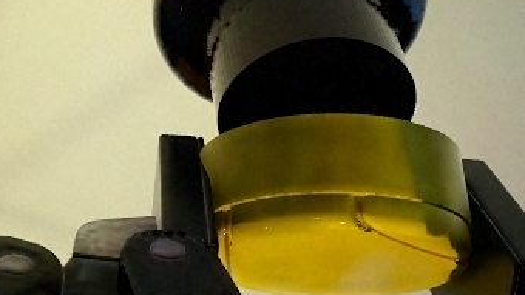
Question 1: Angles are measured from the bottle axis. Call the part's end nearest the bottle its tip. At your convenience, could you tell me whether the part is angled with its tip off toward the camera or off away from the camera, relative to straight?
Toward

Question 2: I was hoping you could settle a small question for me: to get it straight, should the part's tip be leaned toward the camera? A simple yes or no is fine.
No

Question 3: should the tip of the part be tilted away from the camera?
yes

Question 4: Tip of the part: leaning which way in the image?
Right
